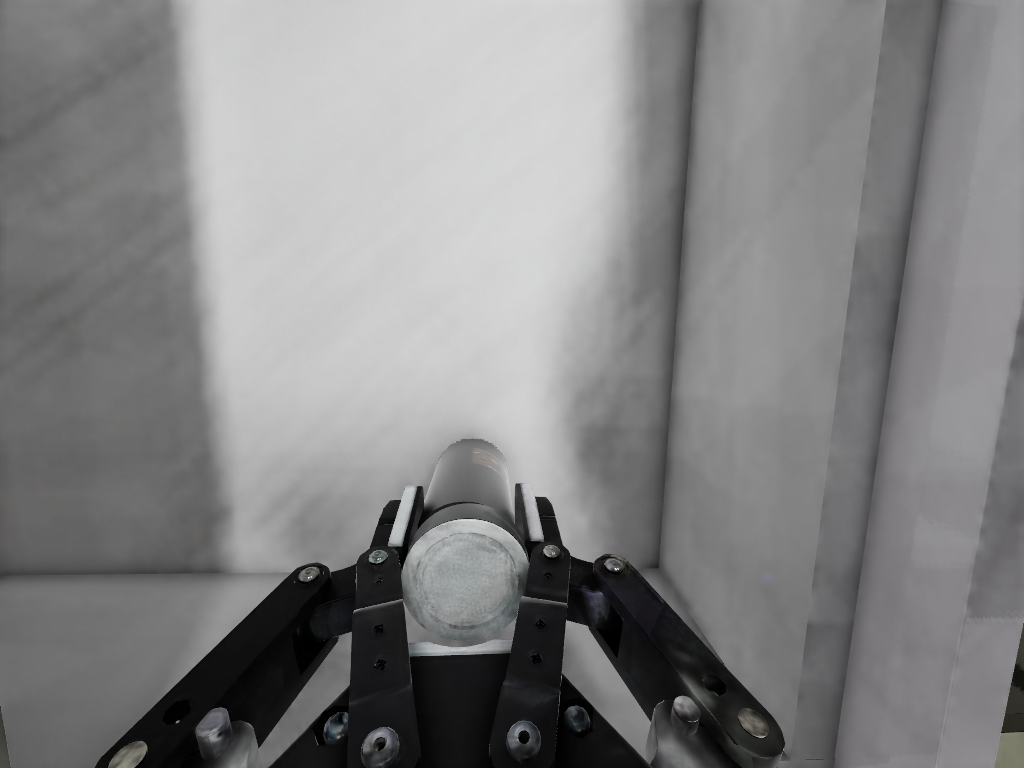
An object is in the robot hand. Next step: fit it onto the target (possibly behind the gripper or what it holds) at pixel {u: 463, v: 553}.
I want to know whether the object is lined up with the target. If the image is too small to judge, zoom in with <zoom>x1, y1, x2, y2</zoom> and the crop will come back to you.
<zoom>350, 440, 570, 660</zoom>
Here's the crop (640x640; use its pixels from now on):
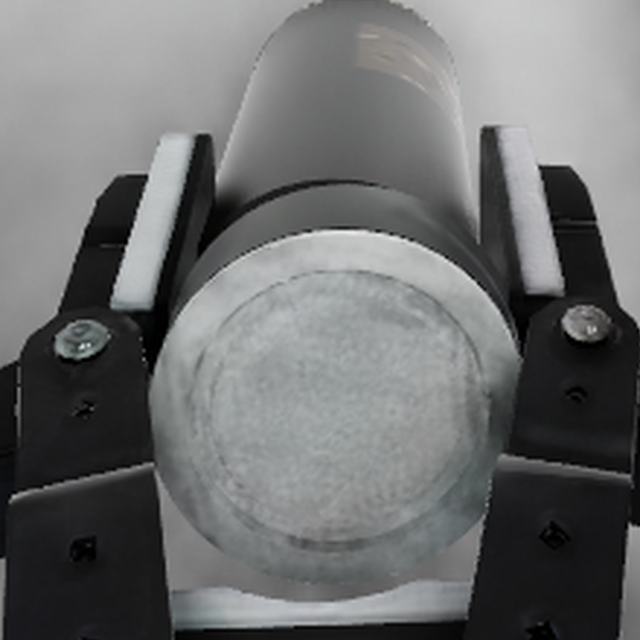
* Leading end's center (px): (343, 349)
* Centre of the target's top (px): (330, 329)
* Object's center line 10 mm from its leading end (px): (338, 397)
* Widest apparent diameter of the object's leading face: 349 px
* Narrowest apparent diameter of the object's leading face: 322 px
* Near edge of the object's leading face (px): (361, 183)
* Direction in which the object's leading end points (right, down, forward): [-0.05, -0.12, 0.99]
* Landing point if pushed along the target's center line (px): (348, 295)
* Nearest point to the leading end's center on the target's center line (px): (323, 386)
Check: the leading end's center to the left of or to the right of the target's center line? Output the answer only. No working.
Right
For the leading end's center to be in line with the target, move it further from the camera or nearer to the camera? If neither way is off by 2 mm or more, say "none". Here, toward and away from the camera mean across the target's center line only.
Further
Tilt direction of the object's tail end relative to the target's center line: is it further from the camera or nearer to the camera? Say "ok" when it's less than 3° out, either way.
ok
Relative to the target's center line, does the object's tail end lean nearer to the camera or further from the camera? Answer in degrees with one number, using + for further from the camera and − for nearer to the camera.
-1
